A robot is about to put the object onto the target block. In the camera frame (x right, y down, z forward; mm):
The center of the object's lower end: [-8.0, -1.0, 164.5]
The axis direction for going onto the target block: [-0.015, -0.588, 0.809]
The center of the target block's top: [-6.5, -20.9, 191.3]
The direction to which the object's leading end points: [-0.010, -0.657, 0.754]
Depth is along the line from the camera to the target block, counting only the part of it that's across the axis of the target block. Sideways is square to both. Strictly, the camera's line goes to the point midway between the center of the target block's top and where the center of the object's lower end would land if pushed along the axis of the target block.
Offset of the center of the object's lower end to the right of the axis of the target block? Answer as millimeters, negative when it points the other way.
-2.0
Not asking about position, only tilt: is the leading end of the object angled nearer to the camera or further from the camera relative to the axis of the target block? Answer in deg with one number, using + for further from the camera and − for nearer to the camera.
-5
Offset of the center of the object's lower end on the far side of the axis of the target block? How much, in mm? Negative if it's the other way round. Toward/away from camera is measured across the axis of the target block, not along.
+0.5
